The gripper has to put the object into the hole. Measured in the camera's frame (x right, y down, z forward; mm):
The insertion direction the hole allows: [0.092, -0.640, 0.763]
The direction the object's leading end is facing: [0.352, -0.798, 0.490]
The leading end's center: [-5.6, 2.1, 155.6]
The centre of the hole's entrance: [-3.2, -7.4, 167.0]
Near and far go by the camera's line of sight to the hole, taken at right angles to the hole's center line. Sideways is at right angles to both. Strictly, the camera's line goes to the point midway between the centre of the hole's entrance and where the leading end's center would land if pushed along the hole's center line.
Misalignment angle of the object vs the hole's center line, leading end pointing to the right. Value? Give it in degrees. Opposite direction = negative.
13

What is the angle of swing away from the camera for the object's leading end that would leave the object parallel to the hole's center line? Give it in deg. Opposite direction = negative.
20

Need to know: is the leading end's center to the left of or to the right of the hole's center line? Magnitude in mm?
1.0 mm left
